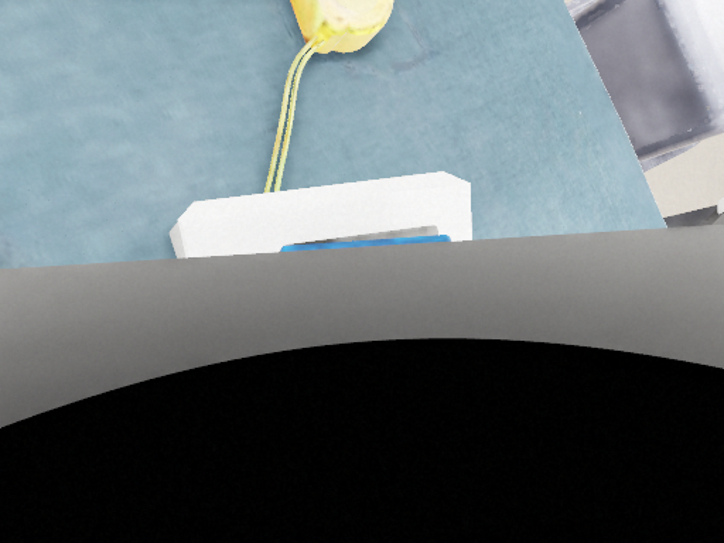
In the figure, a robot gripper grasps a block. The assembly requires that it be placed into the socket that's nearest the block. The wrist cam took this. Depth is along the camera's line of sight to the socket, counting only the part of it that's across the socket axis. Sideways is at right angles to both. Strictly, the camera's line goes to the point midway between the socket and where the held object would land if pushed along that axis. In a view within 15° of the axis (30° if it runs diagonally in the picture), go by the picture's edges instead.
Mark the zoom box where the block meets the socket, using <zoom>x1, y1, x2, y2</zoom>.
<zoom>120, 140, 470, 490</zoom>
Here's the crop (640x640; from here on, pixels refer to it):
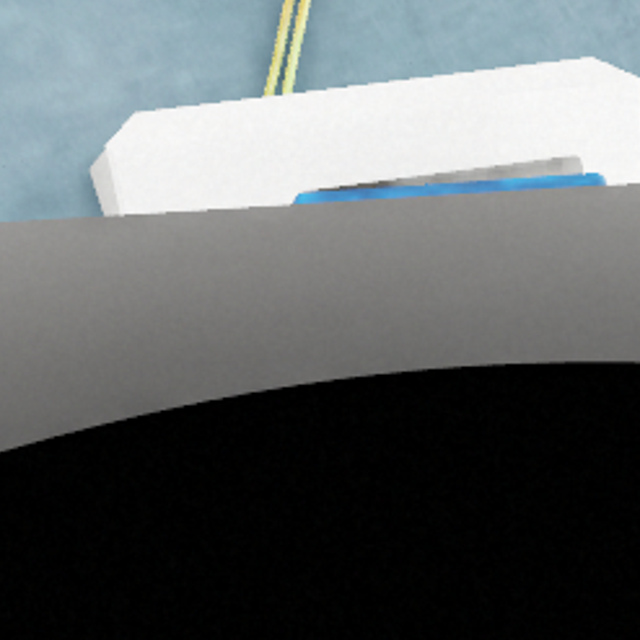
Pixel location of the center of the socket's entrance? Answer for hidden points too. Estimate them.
(454, 306)
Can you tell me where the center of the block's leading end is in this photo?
(459, 314)
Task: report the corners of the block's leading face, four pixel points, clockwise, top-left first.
(291, 194), (606, 171), (605, 419), (333, 435)
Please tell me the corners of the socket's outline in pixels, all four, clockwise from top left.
(294, 191), (581, 153), (595, 407), (334, 449)
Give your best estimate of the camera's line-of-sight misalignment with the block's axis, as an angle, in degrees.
34
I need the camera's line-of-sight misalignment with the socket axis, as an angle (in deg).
23
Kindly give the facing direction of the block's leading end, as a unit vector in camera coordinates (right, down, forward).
[0.00, -0.49, 0.87]
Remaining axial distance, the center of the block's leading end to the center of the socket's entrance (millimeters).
12.4 mm
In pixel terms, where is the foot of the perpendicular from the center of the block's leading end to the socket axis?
(463, 327)
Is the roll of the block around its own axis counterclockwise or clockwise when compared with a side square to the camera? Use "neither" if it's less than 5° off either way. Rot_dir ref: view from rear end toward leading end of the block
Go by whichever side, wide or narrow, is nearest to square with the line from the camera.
neither
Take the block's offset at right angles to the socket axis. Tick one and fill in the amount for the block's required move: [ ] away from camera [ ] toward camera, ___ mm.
Away from camera, 3.3 mm
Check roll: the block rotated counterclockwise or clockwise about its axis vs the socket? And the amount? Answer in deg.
0°
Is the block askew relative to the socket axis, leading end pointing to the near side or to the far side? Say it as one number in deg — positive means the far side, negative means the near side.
-8
